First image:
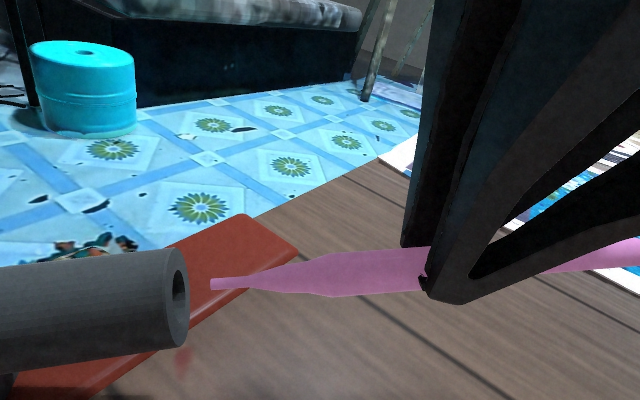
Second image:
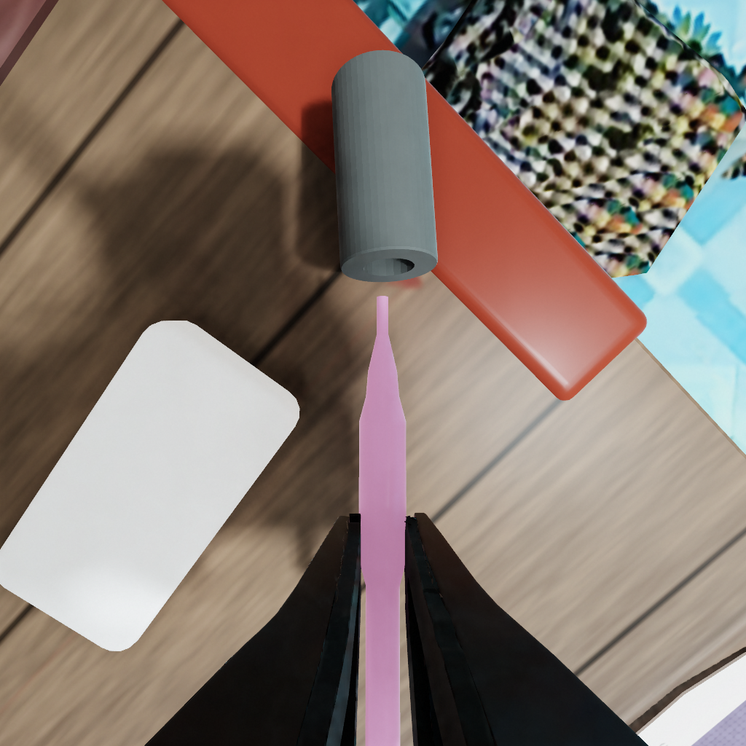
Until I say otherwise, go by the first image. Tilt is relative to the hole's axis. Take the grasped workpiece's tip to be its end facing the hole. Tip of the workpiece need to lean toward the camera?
Yes
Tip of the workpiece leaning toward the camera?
No
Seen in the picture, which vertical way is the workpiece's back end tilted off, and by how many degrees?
Down, 2.9°
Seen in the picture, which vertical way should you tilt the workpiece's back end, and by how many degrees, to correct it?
Up, 2.9°
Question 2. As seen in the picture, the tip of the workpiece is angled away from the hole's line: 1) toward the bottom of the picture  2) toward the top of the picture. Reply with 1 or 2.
2
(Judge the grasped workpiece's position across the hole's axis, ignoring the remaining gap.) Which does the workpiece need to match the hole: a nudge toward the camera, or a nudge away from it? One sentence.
It needs a nudge away from the camera.
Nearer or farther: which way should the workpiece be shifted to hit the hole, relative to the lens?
Farther
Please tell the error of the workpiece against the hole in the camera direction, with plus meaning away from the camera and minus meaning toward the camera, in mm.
-5.0 mm
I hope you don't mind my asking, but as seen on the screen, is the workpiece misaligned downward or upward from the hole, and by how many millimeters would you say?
Upward, 1.7 mm
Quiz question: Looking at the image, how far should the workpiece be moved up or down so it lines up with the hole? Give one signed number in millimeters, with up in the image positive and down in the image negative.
-1.7 mm
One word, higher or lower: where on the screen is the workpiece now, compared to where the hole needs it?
higher
